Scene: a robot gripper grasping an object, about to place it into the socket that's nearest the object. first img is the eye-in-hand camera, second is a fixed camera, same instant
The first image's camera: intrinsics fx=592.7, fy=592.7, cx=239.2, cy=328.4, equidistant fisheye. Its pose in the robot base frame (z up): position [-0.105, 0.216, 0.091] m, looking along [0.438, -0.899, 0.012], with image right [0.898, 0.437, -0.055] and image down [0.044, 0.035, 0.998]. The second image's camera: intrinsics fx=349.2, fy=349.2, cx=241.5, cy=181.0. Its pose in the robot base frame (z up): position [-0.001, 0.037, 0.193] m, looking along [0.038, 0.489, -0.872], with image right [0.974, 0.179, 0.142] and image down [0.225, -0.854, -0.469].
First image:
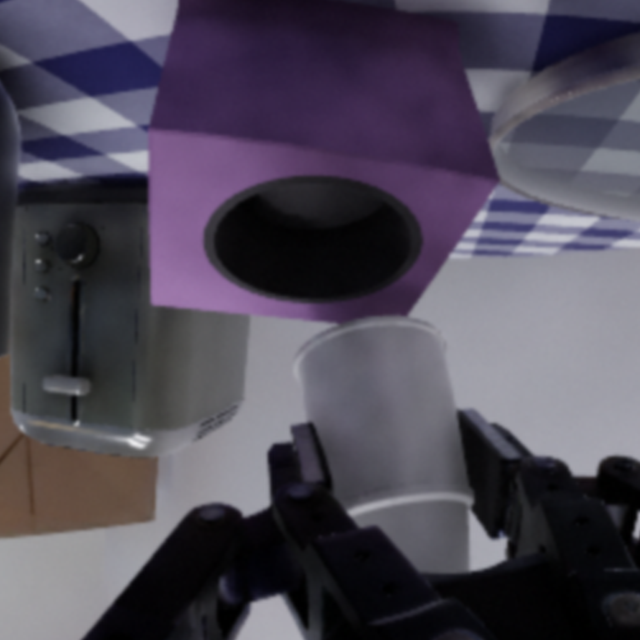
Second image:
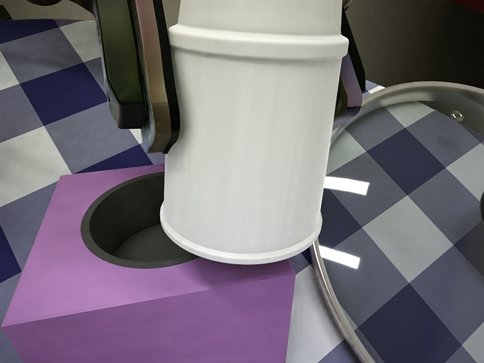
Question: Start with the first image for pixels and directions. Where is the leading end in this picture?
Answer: (370, 357)
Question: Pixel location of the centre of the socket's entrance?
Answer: (313, 248)
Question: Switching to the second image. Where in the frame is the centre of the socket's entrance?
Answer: (163, 210)
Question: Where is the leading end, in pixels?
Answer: (241, 214)
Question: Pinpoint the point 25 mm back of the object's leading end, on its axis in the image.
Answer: (247, 132)
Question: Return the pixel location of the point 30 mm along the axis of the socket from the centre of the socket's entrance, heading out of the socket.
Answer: (151, 137)
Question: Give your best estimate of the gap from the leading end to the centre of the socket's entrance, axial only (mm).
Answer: 16.2
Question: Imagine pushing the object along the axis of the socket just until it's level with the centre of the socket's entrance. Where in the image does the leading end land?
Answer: (241, 253)
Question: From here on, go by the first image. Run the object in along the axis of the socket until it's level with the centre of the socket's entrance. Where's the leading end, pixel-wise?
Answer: (367, 309)
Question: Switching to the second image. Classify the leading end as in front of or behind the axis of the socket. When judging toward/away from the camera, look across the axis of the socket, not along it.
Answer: In front
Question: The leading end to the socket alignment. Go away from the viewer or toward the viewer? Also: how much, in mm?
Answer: 26.5 mm away
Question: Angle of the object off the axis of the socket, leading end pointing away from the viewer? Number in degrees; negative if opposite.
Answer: -5.7
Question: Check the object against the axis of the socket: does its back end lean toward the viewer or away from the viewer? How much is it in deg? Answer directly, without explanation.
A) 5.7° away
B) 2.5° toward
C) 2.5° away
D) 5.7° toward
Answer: A
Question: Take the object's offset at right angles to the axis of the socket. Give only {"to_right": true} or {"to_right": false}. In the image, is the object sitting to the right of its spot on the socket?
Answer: {"to_right": true}
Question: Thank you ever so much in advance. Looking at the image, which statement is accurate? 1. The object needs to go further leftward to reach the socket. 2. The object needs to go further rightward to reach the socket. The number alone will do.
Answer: 1
